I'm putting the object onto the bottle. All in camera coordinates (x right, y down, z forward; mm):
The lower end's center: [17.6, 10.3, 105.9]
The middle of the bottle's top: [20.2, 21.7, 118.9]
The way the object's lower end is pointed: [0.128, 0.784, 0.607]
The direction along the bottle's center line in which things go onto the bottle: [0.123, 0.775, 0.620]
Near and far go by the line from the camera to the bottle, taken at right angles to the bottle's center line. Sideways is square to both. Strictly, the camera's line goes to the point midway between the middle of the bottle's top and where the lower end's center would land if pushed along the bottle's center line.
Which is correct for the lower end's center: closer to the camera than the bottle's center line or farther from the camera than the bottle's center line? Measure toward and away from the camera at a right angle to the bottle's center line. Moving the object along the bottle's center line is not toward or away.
Closer
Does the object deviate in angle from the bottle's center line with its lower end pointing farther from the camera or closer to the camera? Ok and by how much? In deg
1° closer
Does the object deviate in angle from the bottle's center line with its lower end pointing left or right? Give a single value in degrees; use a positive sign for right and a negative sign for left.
0
